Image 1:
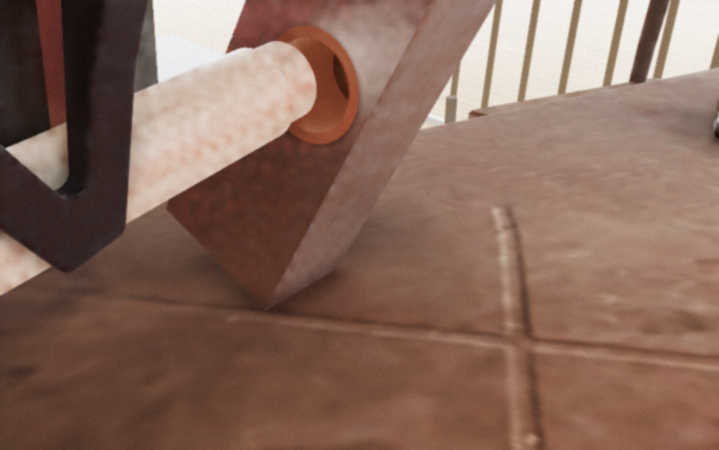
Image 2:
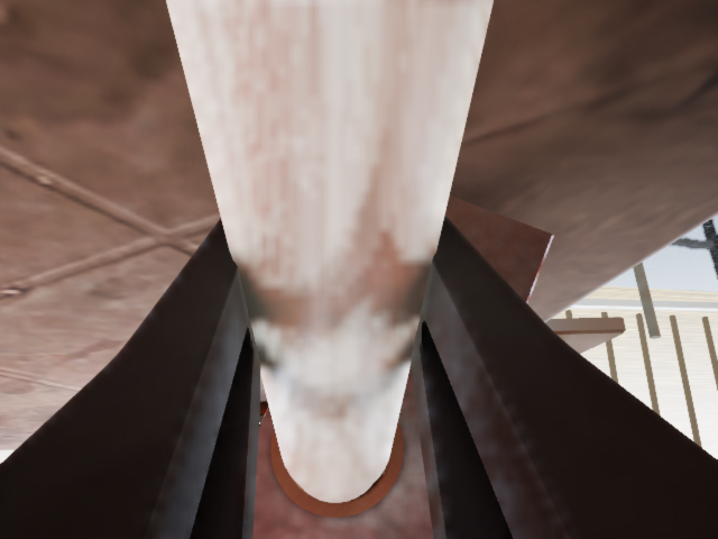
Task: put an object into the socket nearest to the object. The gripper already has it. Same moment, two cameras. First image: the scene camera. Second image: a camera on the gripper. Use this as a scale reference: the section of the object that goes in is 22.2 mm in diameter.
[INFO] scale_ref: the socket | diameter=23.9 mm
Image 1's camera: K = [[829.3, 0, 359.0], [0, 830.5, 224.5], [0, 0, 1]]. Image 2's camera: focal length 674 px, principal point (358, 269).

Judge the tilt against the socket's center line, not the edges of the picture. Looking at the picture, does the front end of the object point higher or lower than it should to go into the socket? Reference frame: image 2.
lower
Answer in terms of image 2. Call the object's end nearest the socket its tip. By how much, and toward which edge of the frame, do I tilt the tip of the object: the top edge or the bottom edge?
10° toward the top edge
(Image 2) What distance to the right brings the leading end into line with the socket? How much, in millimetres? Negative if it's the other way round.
-0.3
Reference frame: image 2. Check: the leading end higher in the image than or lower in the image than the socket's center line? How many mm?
3.5 mm lower
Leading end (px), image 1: (288, 78)
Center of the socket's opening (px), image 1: (310, 86)
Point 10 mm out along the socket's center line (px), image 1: (284, 93)
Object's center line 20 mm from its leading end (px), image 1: (228, 108)
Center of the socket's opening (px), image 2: (337, 446)
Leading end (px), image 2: (336, 458)
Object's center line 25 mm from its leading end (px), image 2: (335, 414)
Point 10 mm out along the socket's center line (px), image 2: (334, 439)
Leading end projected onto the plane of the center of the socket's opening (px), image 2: (338, 462)
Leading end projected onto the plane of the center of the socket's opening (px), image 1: (309, 72)
